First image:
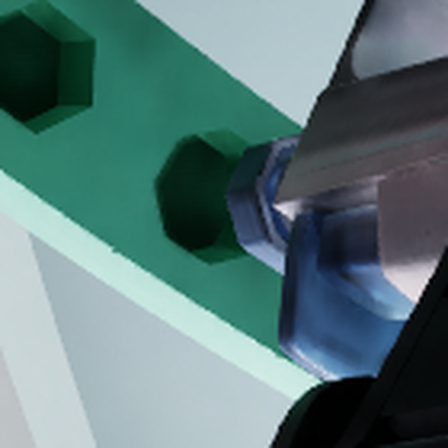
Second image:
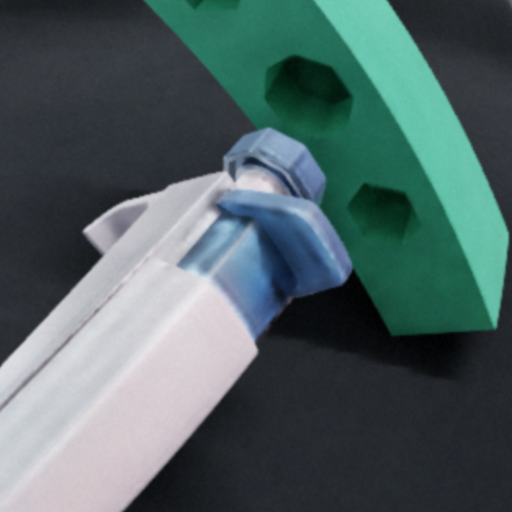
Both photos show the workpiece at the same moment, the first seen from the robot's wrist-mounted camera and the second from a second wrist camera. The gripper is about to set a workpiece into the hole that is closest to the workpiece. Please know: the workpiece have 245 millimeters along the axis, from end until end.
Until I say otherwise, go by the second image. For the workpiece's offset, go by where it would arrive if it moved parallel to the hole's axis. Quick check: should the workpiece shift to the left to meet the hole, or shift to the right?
It should shift to the left.

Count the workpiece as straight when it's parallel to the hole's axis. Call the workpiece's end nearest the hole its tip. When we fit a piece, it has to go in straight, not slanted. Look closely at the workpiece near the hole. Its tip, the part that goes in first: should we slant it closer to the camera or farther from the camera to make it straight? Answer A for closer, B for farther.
B

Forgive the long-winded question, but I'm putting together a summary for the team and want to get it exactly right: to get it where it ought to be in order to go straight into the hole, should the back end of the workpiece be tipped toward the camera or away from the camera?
Toward

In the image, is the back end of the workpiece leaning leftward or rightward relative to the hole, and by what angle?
Leftward, 9°
